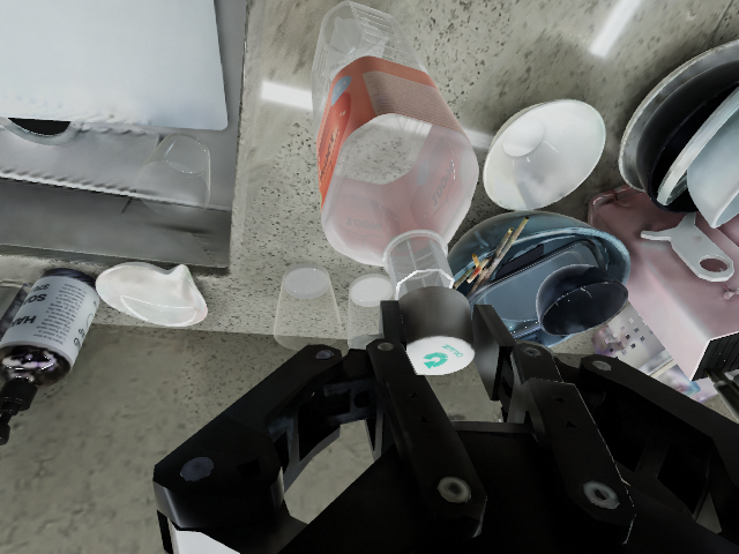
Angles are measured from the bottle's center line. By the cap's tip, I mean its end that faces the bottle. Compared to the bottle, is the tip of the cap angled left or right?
Right.

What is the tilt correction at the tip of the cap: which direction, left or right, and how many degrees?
Left, 9°
